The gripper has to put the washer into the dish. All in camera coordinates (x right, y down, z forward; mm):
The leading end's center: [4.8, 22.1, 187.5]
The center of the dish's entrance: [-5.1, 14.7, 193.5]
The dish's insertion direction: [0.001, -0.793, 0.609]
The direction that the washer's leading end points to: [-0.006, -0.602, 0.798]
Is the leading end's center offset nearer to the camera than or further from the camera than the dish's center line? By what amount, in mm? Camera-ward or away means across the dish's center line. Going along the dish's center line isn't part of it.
0 mm

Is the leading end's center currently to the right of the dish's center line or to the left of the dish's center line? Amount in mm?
right, 10 mm

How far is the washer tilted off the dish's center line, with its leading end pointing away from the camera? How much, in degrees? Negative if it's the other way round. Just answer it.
15

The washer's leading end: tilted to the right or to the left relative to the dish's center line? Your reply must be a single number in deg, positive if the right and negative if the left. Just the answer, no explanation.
0
